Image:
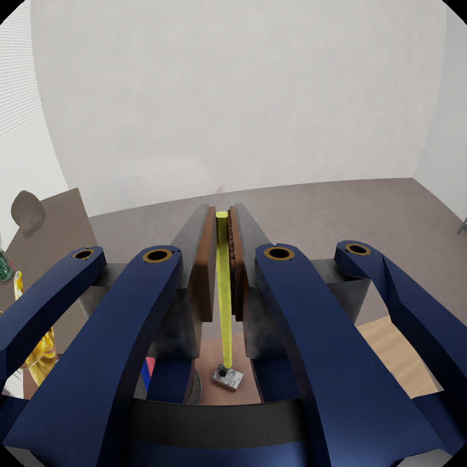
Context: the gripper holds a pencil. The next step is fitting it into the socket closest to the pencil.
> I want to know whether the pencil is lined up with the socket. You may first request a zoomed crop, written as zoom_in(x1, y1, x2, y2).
zoom_in(180, 330, 280, 430)
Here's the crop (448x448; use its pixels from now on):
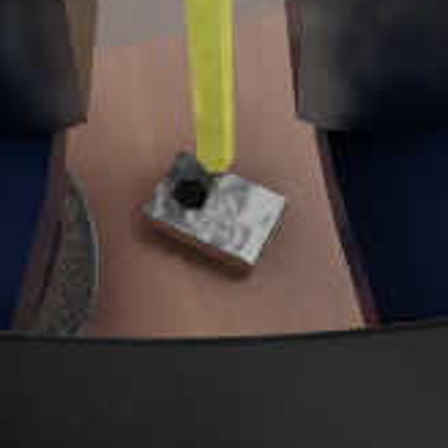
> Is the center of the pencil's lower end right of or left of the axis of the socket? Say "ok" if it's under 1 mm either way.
Right
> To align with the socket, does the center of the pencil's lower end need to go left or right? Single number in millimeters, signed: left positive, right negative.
5.9
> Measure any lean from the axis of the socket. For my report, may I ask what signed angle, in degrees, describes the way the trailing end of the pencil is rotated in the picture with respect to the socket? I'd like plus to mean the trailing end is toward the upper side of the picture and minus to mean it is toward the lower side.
+12.1°
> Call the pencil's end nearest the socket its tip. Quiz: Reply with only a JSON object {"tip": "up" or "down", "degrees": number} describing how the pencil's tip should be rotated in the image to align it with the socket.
{"tip": "up", "degrees": 12.1}
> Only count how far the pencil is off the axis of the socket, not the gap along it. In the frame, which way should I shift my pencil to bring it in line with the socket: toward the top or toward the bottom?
bottom
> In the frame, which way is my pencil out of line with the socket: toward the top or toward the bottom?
top
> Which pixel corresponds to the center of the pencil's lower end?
(216,179)
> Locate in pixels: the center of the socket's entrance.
(190,194)
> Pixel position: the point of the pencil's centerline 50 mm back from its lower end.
(211,75)
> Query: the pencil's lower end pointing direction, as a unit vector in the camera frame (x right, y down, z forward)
[0.00, 0.86, 0.51]
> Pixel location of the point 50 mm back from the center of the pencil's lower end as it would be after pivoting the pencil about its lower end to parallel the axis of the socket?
(210,127)
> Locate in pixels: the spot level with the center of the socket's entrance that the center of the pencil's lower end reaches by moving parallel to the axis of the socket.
(217,183)
